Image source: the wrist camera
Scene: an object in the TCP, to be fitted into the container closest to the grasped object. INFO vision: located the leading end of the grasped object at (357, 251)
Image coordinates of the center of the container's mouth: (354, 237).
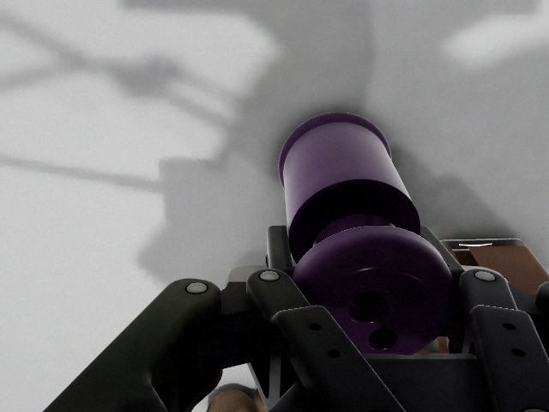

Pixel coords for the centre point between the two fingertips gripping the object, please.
(345, 247)

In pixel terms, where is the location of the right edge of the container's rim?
(415, 221)

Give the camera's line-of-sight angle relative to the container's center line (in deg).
36 degrees

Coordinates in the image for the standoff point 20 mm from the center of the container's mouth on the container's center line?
(365, 277)

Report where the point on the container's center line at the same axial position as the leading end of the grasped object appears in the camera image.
(356, 245)

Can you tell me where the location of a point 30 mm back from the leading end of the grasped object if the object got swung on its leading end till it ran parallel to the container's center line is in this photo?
(376, 319)

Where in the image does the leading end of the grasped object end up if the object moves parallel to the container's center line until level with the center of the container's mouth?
(355, 243)

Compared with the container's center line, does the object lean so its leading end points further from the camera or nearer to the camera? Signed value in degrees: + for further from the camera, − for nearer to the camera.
-1

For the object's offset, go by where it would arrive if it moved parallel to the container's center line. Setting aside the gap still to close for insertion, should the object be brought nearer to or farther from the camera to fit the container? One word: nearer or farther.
nearer

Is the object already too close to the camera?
No

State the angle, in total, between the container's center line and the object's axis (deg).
1 degree
